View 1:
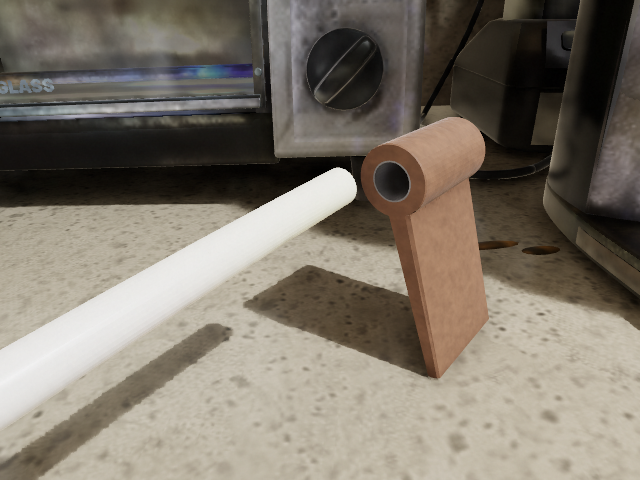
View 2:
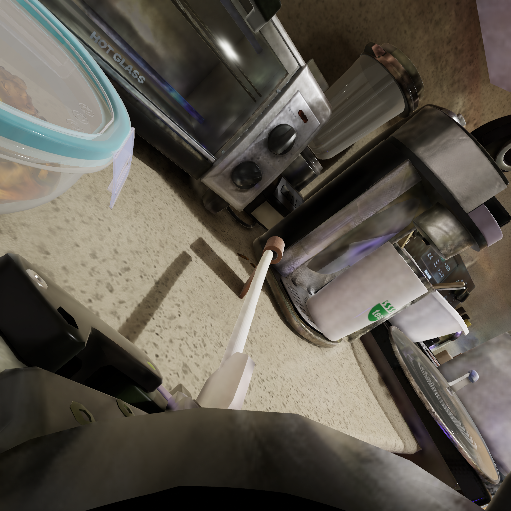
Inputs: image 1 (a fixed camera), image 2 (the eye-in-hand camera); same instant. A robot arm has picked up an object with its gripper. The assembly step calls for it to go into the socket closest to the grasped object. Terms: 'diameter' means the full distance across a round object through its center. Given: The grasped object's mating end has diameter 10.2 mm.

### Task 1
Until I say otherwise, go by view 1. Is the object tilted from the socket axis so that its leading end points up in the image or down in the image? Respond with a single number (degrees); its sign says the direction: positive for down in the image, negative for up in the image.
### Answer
-3

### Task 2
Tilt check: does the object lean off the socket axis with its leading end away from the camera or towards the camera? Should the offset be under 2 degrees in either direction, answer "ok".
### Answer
towards

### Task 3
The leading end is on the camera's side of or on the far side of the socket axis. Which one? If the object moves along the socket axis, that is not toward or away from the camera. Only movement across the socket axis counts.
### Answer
far side

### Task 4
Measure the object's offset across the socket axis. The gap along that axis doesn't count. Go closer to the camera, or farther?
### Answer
Closer.
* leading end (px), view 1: x=344, y=183
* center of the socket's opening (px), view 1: x=391, y=181
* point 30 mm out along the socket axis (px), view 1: x=325, y=216
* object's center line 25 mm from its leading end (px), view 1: x=281, y=219
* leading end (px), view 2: x=269, y=253
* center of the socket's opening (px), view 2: x=272, y=255
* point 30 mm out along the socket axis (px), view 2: x=269, y=264
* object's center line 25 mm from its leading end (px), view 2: x=264, y=262
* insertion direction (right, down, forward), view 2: [0.14, -0.31, 0.94]
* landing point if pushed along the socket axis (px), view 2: x=270, y=249
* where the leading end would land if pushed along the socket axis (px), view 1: x=373, y=170
